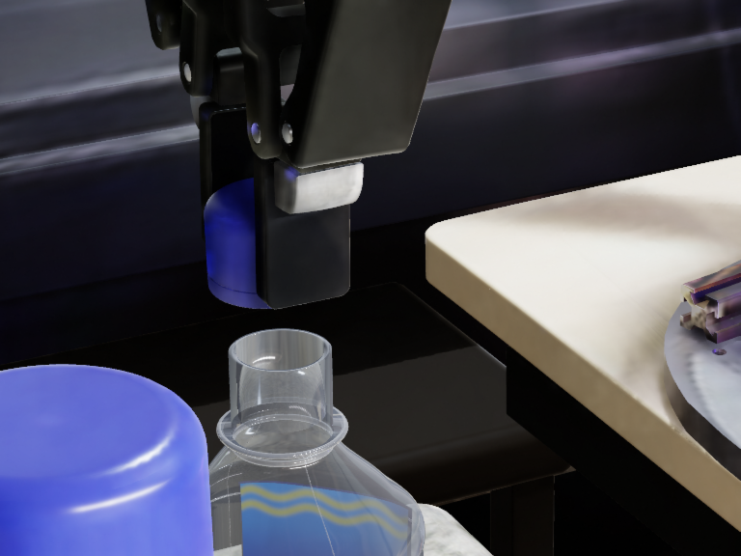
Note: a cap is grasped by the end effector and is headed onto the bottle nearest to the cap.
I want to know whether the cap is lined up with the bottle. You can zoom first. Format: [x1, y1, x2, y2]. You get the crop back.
[160, 240, 350, 430]
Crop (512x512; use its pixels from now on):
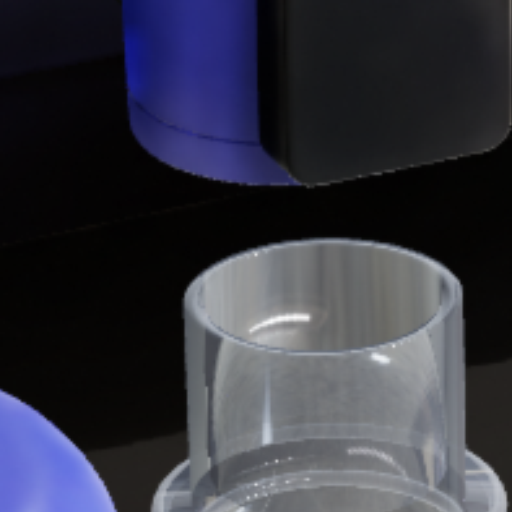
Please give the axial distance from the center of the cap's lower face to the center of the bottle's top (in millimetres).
18.9
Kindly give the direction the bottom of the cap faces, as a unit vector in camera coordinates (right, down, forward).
[0.05, 0.90, 0.43]
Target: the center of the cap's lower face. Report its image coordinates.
x=300, y=110
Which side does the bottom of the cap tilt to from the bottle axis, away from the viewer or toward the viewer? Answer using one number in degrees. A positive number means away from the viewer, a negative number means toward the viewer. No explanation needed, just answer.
2
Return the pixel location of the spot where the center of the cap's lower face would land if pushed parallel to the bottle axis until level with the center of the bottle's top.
x=306, y=302
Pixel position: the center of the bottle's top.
x=323, y=298
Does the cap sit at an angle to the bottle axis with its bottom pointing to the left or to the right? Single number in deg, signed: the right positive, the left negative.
2
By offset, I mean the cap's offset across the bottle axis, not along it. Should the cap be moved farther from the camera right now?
Yes
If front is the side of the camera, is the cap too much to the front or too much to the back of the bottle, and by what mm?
Too much to the front, 0.9 mm.
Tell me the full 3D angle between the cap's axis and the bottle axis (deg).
3
